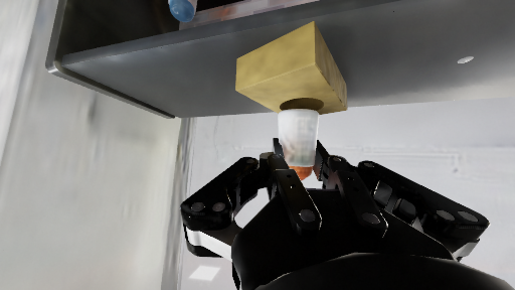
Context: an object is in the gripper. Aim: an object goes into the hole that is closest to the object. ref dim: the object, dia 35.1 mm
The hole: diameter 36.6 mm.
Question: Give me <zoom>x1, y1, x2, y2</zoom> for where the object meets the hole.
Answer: <zoom>230, 70, 350, 190</zoom>
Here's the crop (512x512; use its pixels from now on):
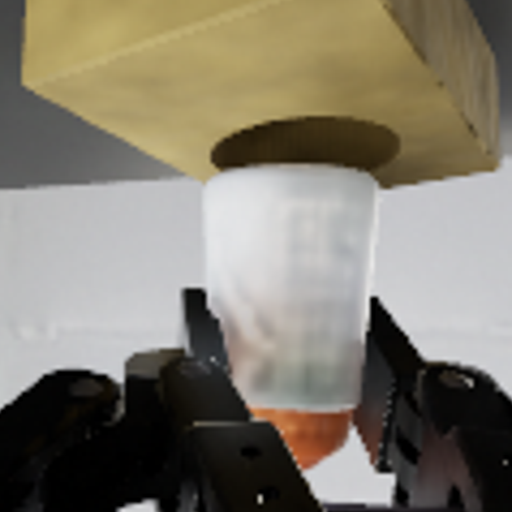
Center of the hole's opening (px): (303, 154)
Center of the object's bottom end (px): (290, 178)
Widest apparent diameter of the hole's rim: 192 px
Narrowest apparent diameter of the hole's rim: 67 px
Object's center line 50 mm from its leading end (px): (281, 421)
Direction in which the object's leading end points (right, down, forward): [0.04, -1.00, 0.00]
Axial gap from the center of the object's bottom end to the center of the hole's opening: 2.8 mm
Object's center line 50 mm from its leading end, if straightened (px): (292, 423)
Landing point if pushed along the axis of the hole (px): (290, 165)
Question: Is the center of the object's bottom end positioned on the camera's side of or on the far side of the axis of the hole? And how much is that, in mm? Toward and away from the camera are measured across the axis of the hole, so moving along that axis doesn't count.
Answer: Can't tell exactly from this view: probably between 0.0 mm and 11.0 mm to the far side. A closer look or another angle would help.
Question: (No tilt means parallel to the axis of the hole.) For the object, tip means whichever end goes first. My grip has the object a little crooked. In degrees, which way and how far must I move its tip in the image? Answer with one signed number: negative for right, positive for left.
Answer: 2.6°
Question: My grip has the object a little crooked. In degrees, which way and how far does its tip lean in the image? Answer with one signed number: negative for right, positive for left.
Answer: -2.6°
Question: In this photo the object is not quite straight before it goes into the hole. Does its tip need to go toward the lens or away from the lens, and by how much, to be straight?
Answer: Away from the lens, 8.1°
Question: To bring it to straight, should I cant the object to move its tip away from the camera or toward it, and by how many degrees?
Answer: Tip away from the camera, 8.1°
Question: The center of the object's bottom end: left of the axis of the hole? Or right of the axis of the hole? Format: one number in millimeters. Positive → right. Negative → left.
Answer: -2.6
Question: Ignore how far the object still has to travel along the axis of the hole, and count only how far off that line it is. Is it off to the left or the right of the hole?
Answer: left
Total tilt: 8.5 degrees
